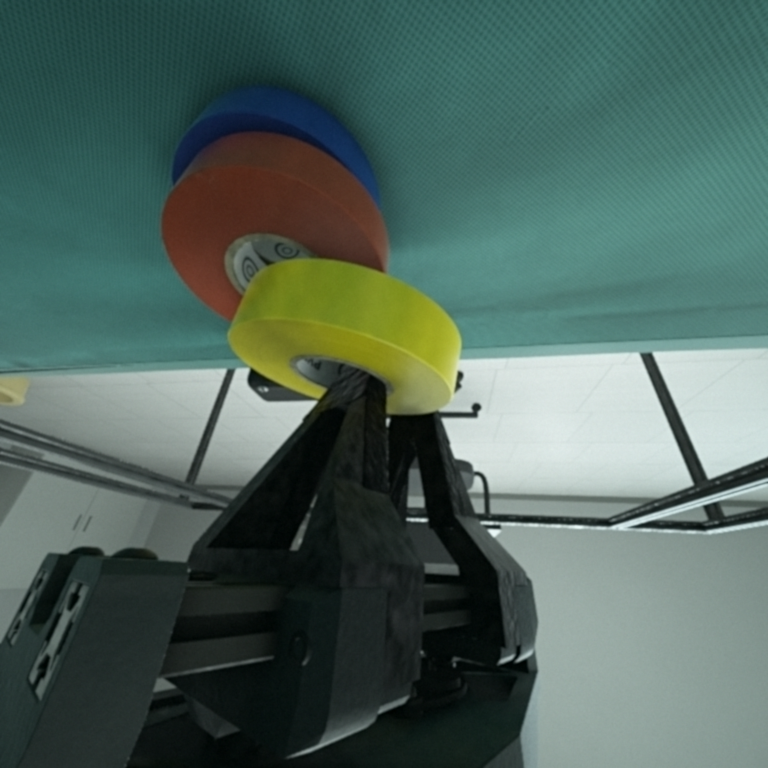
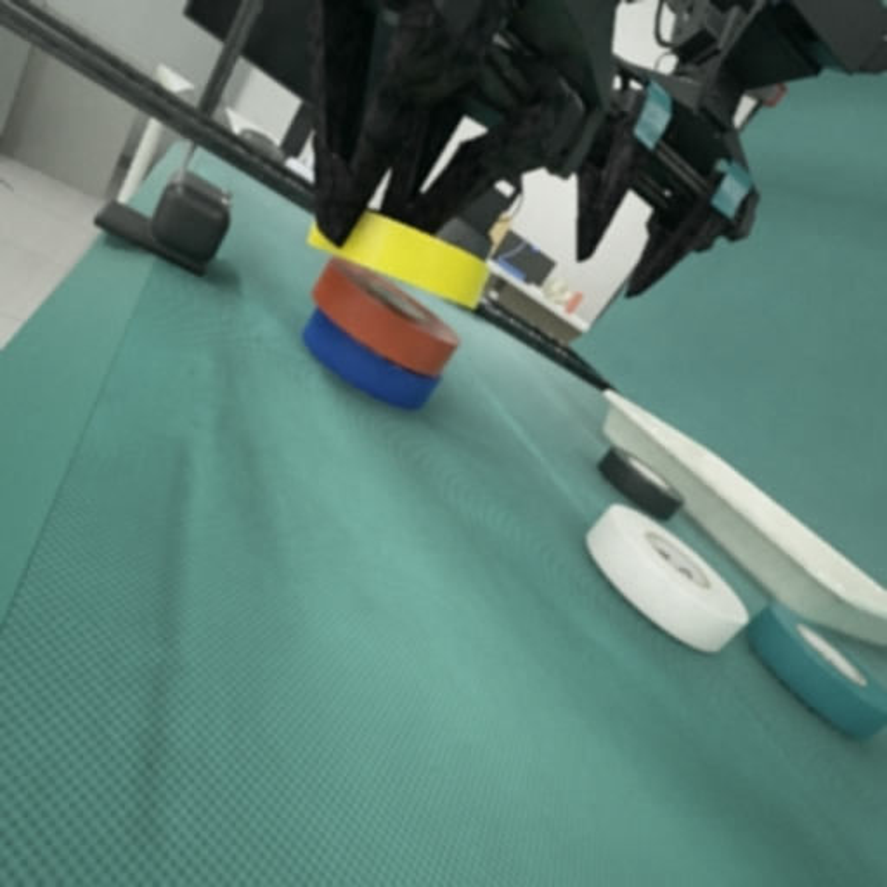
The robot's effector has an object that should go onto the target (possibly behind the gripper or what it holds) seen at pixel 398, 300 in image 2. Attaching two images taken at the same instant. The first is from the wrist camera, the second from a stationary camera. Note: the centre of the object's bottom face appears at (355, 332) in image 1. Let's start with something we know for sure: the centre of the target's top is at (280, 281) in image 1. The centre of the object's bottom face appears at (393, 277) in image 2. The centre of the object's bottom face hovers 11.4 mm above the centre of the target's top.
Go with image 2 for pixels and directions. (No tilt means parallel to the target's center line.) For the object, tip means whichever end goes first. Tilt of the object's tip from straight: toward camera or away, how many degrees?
Toward, 7°

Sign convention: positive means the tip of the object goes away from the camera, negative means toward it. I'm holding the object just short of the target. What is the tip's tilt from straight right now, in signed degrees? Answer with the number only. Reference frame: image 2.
-7

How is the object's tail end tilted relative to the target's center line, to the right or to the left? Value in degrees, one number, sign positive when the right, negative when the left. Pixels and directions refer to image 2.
-12

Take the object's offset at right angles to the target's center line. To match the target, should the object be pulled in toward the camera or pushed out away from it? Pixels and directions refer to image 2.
Pushed out

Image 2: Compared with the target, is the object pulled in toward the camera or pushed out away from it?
Pulled in

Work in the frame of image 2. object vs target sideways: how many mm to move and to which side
7.2 mm, right

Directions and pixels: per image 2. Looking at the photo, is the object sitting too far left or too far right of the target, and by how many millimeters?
Too far left, 7.2 mm

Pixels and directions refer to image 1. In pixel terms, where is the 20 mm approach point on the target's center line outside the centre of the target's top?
(266, 324)

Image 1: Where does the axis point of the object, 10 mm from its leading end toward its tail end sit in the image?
(348, 356)

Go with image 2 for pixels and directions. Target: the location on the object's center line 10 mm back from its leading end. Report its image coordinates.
(400, 255)

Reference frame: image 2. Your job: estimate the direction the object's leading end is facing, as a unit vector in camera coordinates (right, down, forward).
[-0.36, 0.91, 0.23]

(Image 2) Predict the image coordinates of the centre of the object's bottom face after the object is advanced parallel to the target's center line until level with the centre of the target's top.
(379, 299)

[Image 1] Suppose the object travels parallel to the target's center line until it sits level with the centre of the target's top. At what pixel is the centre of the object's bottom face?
(358, 309)
